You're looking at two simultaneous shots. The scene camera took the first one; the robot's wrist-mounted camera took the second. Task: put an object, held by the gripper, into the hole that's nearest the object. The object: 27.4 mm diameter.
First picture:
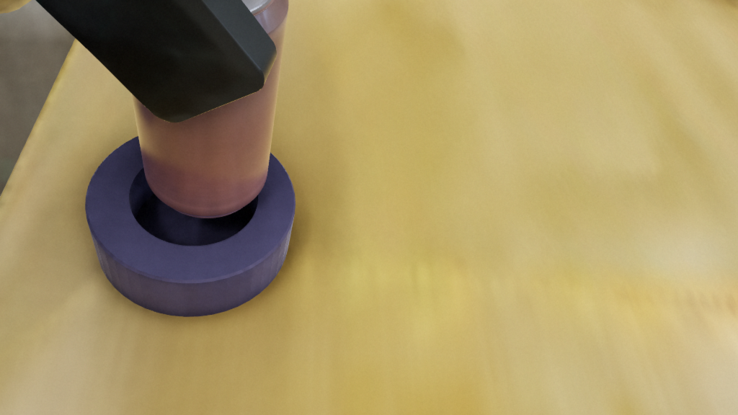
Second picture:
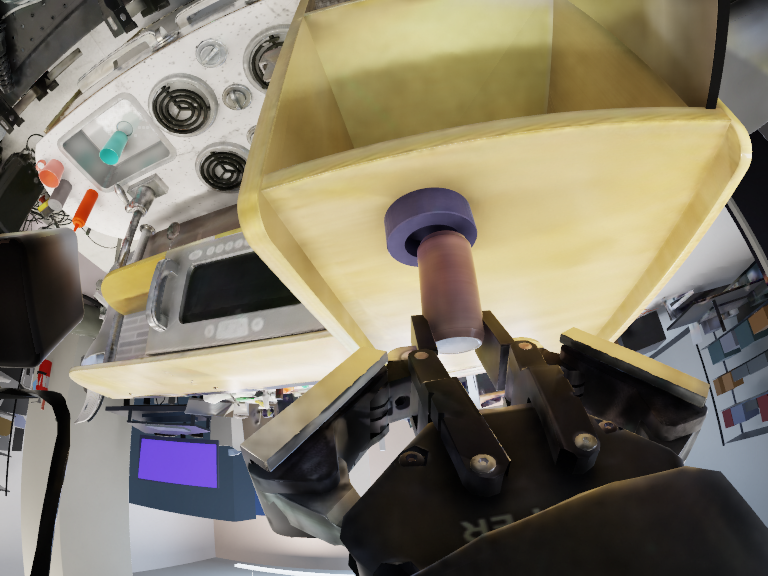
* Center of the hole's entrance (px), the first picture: (195, 194)
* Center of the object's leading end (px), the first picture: (207, 176)
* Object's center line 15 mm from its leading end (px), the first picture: (207, 134)
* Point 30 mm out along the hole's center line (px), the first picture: (192, 96)
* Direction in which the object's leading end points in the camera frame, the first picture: [-0.22, 0.55, 0.80]
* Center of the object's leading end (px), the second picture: (443, 244)
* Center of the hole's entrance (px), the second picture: (432, 242)
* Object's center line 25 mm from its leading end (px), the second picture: (448, 287)
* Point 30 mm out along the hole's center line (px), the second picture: (442, 294)
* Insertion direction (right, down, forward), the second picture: [-0.09, -0.87, 0.49]
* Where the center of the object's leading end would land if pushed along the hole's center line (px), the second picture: (442, 242)
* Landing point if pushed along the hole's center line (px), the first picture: (207, 178)
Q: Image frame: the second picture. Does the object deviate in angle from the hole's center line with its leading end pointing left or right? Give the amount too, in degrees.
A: 4° right
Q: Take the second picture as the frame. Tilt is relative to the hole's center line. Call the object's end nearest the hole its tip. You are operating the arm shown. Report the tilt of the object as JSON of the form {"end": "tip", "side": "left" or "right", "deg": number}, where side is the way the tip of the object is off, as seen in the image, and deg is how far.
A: {"end": "tip", "side": "right", "deg": 4}
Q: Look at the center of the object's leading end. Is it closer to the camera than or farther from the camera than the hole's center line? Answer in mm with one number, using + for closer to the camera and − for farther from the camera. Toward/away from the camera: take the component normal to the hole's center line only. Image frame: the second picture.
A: -2.2
